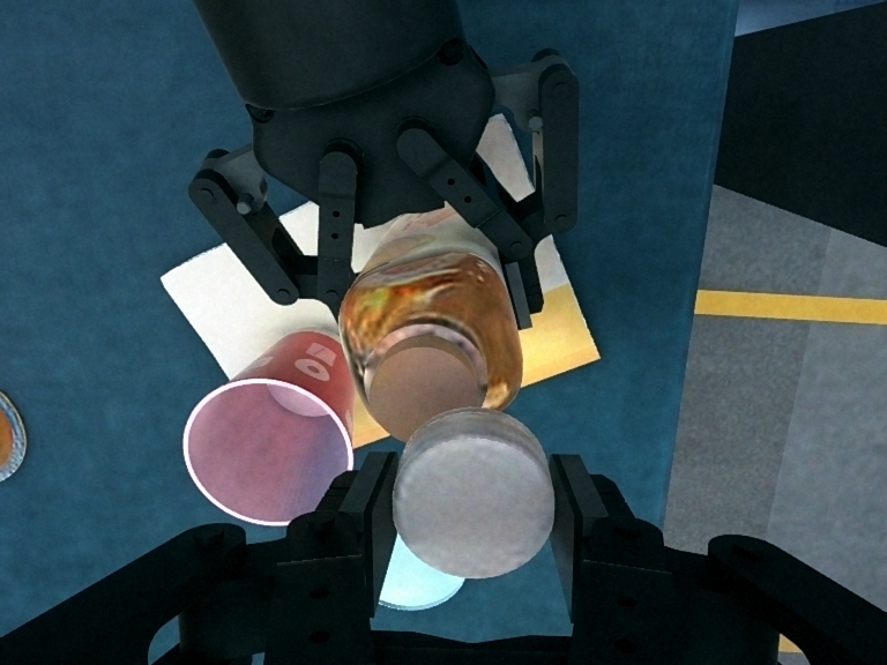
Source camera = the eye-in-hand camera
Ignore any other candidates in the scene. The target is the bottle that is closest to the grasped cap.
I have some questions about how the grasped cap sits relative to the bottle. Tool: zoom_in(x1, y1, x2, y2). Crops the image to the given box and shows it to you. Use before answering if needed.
zoom_in(290, 305, 650, 665)
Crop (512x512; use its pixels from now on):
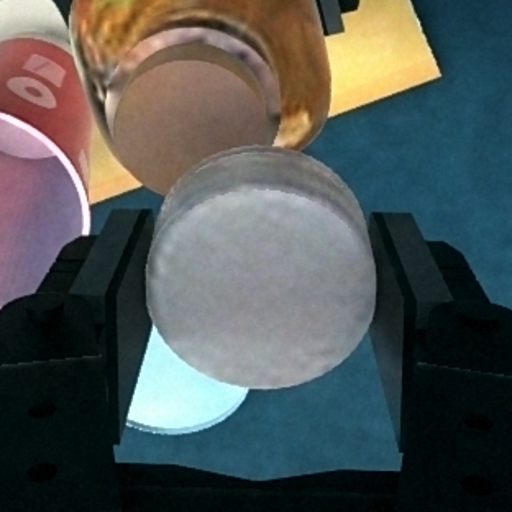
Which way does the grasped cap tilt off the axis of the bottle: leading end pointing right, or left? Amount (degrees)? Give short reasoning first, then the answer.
Leading end at (260, 241)
10 mm back along its center line: (260, 271)
If it were straight, that would be at (260, 275)
The difference has a component of 0.4 px left
At about 5.82 px/mm, that's 0.4 / 5.82 = 0.1 mm
Its tail end leans asin(0.1 / 10) = 1° that way, so its leading end points right
So: Right, 1°
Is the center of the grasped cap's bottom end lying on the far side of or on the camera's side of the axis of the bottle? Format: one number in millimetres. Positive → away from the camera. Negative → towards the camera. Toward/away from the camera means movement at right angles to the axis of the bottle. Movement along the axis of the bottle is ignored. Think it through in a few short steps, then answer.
Leading end at (260, 241), bottle at (190, 133)
Gap along the axis ≈ 24.5 mm
Pushed straight on, it lands at (261, 174)
Its miss has a component of 35.0 px away from the camera
Scale that way ≈ 4.27 px/mm
Offset = 35.0 / 4.27 = 8.2 mm
So: 8.2
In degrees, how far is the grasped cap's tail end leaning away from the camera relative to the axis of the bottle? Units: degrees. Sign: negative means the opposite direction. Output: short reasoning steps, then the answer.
Leading end at (260, 241)
10 mm back along its center line: (260, 271)
If it were straight, that would be at (260, 275)
The difference has a component of 3.4 px towards the camera
At about 4.87 px/mm, that's 3.4 / 4.87 = 0.7 mm
Its tail end leans asin(0.7 / 10) = 4° that way, so its leading end points away from the camera
So: -4
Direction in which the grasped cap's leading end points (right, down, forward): [0.05, -0.29, 0.96]
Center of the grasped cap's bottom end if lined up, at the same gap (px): (179, 195)
